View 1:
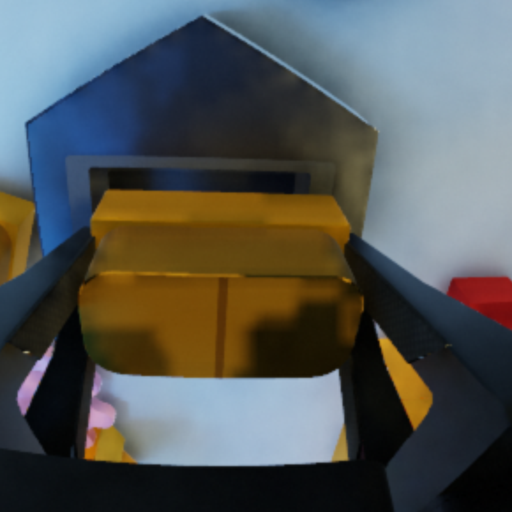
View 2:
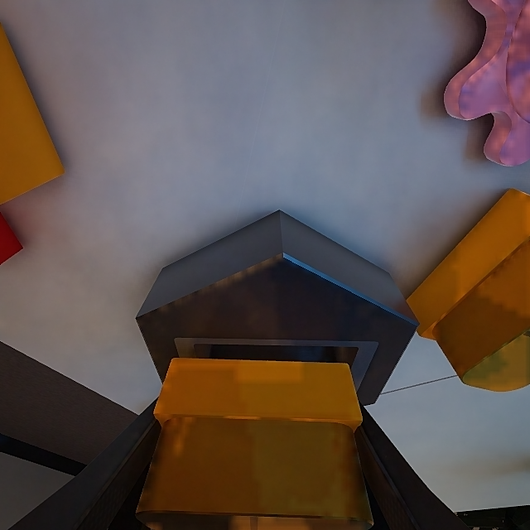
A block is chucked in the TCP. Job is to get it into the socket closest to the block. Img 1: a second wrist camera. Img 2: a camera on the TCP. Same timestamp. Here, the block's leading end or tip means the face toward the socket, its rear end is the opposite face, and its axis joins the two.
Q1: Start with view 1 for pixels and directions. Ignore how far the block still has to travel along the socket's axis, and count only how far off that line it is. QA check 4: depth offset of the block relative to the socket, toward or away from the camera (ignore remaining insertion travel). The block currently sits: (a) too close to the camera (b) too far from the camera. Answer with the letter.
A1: b
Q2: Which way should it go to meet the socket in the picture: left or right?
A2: Left
